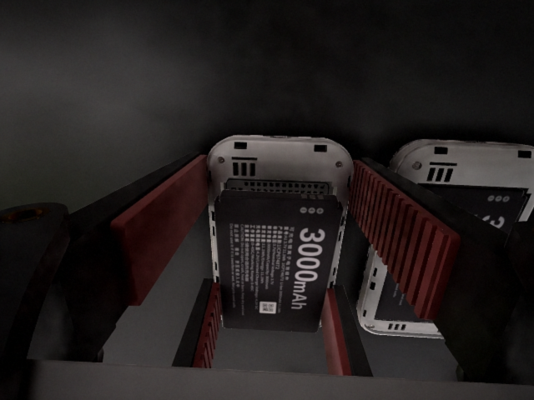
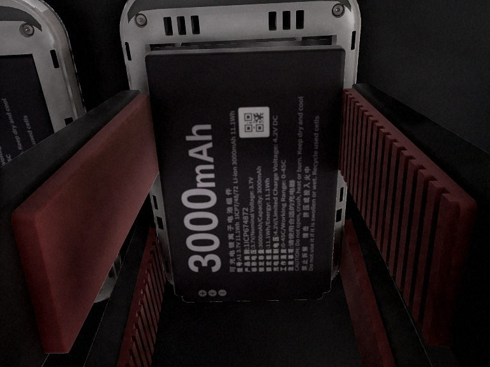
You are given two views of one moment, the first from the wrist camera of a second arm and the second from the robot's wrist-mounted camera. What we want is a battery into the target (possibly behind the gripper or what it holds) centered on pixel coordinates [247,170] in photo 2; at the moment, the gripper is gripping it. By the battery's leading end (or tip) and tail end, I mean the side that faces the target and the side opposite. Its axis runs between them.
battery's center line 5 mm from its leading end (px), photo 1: (273, 273)
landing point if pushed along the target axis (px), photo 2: (248, 170)
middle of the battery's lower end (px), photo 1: (274, 265)
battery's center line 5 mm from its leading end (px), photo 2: (249, 191)
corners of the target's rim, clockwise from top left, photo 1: (219, 175), (339, 180), (319, 317), (226, 312)
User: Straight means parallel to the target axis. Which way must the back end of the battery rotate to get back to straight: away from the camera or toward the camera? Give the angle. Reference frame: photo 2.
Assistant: Away from the camera, 5°
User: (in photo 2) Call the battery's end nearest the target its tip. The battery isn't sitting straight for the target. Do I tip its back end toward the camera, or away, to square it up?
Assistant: Away
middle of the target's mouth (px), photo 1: (275, 255)
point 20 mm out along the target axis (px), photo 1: (274, 284)
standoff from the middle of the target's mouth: 7.5 mm
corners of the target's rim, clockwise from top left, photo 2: (142, 43), (338, 32), (324, 264), (179, 271)
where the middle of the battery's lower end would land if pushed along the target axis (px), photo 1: (274, 255)
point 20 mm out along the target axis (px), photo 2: (248, 208)
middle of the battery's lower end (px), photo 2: (249, 183)
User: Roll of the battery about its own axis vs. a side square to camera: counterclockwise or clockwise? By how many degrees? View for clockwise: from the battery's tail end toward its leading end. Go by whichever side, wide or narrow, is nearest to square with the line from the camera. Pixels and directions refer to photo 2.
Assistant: counterclockwise, 1 deg
